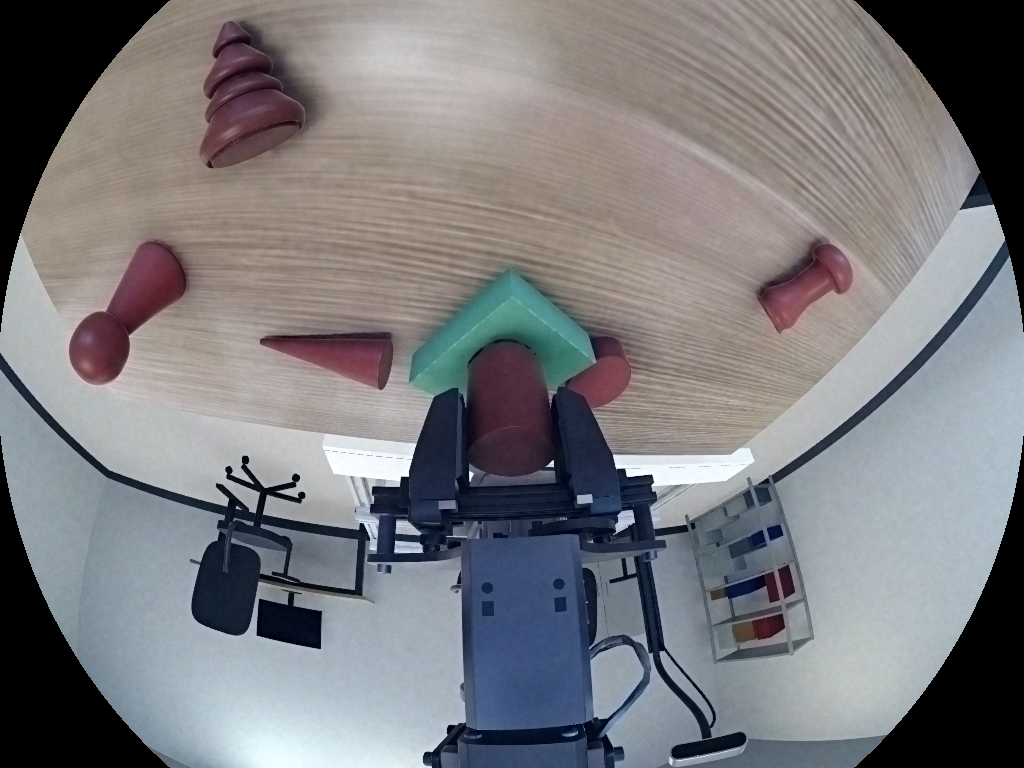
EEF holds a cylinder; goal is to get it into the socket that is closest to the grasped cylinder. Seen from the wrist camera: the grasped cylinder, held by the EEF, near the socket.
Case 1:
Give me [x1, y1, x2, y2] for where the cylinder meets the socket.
[400, 300, 630, 530]
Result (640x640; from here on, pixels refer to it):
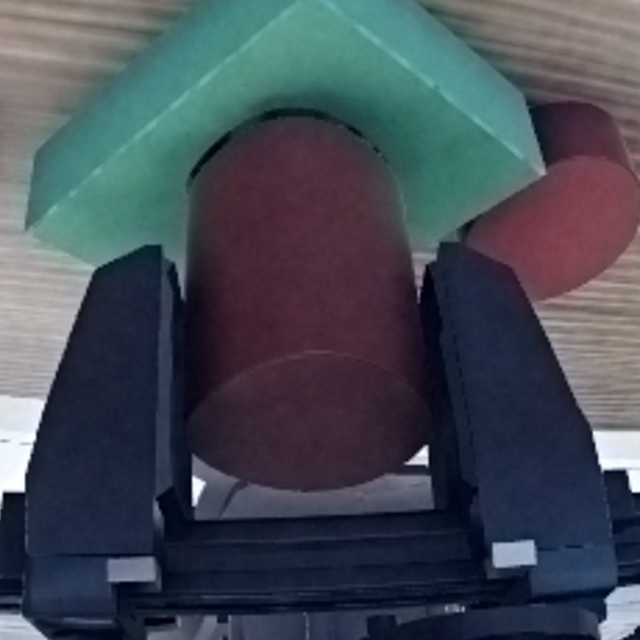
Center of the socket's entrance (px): (295, 200)

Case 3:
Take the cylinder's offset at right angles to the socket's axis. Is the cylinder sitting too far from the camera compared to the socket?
No

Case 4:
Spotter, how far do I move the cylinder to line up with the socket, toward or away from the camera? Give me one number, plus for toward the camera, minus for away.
-6.1 mm
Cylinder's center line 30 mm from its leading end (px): (314, 368)
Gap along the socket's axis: 6.1 mm

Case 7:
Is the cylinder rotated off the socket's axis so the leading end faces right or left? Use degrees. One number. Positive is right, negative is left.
0
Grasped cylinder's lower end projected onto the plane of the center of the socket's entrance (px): (297, 175)

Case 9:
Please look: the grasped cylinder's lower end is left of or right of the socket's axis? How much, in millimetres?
Right, 0.6 mm

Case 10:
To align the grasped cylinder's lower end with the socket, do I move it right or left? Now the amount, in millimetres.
Left, 0.6 mm
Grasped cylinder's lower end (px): (299, 204)
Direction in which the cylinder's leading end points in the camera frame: [-0.08, -0.78, 0.62]
